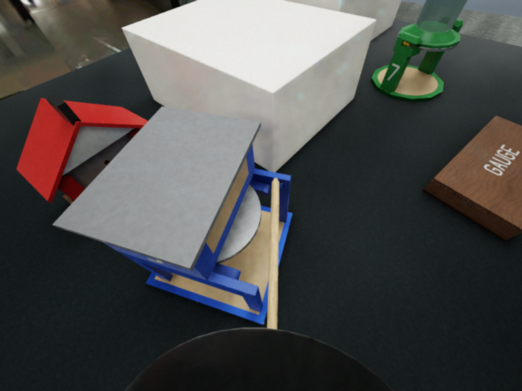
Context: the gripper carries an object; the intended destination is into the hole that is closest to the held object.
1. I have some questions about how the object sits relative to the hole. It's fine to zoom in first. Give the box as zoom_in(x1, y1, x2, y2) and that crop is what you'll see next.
zoom_in(210, 130, 310, 230)
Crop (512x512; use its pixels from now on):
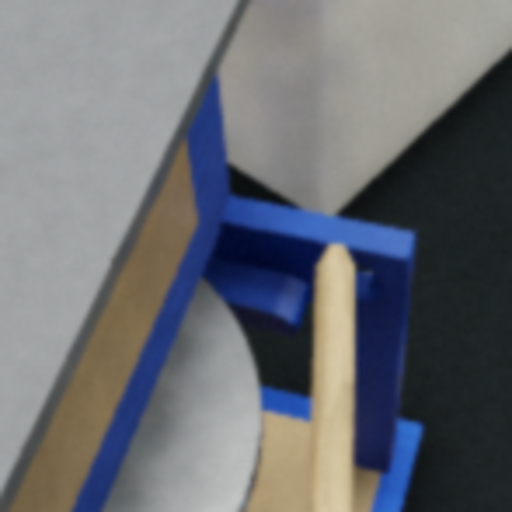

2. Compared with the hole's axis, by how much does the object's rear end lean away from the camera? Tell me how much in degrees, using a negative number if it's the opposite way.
5

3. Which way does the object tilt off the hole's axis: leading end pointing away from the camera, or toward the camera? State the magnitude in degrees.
toward, 5 degrees

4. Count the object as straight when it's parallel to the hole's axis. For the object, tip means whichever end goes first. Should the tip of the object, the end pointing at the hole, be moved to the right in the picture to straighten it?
Yes

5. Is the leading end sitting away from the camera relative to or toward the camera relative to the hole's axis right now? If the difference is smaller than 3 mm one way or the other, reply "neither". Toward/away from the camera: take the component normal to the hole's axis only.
toward

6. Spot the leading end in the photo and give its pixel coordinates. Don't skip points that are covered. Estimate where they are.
(336,246)

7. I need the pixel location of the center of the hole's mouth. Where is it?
(358,281)

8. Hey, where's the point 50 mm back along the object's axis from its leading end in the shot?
(331,476)

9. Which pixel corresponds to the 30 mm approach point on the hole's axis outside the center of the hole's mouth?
(321,394)

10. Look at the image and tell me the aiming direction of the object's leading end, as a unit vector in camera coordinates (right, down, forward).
[0.05, -0.89, 0.45]

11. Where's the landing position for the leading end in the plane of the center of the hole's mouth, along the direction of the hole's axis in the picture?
(342,227)

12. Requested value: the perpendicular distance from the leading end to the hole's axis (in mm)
18 mm
